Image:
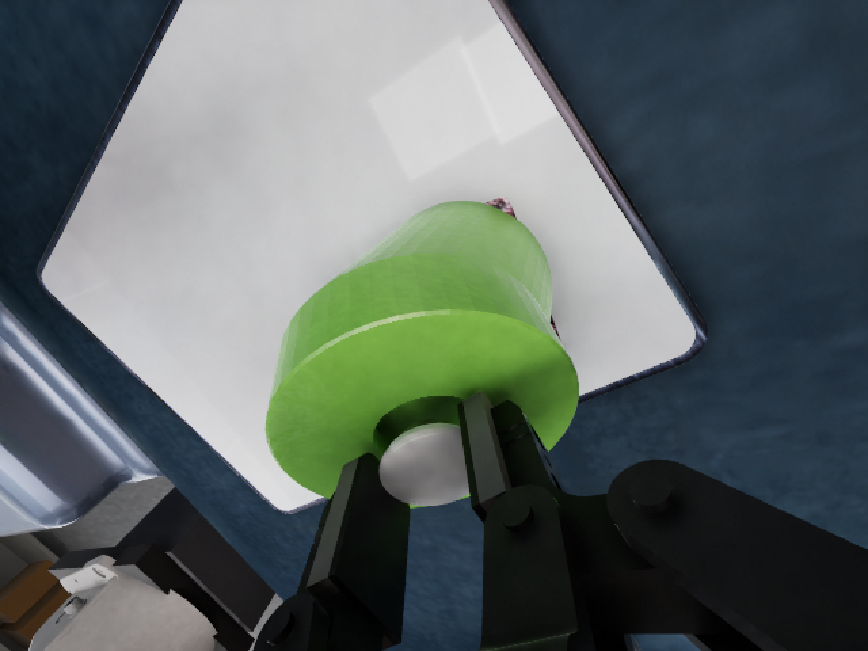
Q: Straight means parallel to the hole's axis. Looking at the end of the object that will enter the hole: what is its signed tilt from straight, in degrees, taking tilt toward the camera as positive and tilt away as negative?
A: -9°
